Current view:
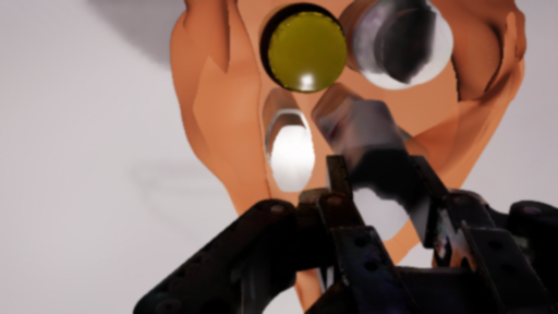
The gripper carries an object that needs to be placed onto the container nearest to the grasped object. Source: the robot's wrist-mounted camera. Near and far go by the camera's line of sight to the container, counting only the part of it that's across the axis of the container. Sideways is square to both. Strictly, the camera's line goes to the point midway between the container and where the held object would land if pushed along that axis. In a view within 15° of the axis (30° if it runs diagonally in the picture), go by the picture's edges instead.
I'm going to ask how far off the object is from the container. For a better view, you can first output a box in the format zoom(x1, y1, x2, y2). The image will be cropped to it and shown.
zoom(230, 30, 470, 270)
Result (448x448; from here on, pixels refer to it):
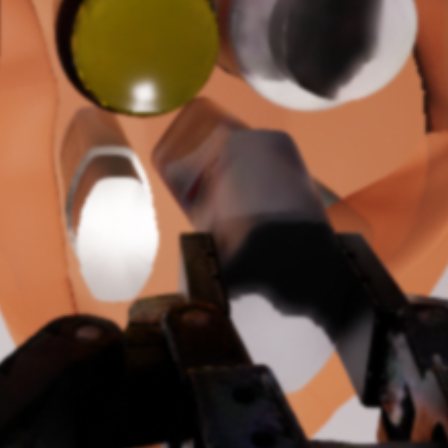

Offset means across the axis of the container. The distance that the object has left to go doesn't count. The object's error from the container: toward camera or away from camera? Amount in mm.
Toward camera, 3.5 mm.

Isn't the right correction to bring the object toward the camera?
No

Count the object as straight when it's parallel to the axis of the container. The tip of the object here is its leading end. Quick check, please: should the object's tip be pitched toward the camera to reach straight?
No

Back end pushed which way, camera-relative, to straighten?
Toward the camera.

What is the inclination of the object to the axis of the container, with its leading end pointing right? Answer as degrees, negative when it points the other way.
9.7

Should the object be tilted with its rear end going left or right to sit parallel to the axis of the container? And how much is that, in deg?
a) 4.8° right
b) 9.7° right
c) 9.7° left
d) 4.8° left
b

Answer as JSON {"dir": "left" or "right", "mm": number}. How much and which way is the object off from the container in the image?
{"dir": "right", "mm": 37.3}

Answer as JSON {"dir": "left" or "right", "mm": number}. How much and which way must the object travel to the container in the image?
{"dir": "left", "mm": 37.3}

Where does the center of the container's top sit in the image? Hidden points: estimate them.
(117, 241)

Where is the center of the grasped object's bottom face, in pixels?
(250, 211)

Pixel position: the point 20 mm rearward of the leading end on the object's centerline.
(262, 251)

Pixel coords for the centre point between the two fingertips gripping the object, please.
(265, 273)

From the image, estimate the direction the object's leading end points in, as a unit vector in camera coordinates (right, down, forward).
[0.04, -0.51, 0.86]

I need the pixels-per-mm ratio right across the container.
3.3

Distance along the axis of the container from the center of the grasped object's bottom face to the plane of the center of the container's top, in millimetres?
30.6 mm

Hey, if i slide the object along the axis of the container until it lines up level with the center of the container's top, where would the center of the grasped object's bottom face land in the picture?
(224, 178)
